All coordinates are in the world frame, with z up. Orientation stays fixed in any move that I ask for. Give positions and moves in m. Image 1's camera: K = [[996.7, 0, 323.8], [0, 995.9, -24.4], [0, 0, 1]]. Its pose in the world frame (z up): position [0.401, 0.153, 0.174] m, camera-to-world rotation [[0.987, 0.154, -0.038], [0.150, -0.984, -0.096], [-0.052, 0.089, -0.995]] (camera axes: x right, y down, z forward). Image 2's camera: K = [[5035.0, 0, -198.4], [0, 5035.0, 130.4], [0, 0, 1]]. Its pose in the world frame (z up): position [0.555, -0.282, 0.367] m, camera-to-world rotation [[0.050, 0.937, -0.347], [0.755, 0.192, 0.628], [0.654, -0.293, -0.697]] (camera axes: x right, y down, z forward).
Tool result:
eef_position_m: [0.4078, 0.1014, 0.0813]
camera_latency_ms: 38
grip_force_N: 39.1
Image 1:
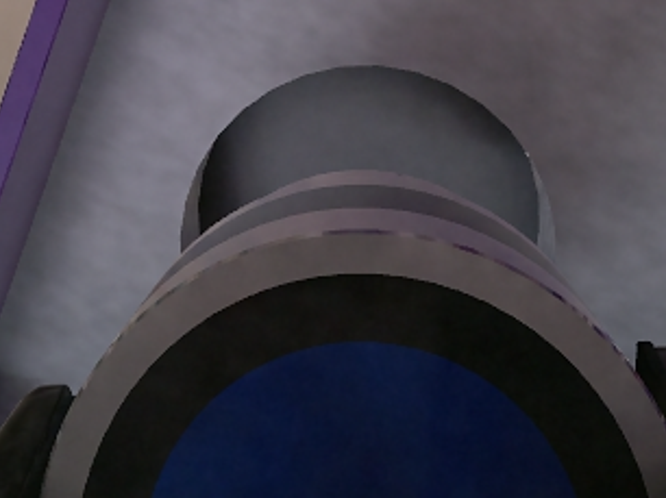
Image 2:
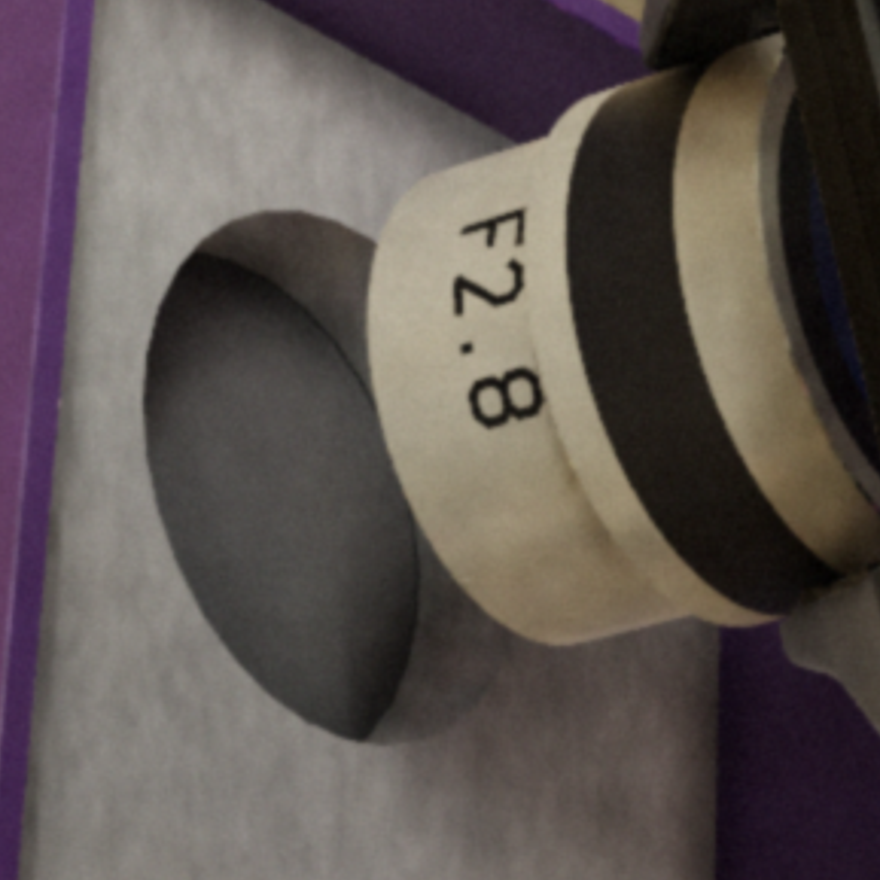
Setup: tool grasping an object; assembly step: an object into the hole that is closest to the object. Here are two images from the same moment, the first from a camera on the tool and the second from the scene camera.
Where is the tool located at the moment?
[0.4078, 0.1014, 0.0813]
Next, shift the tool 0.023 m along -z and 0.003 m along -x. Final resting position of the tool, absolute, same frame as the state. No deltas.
[0.4048, 0.1014, 0.0583]
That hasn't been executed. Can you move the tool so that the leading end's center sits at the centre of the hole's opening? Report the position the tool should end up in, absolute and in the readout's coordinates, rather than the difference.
[0.4071, 0.1058, 0.0539]
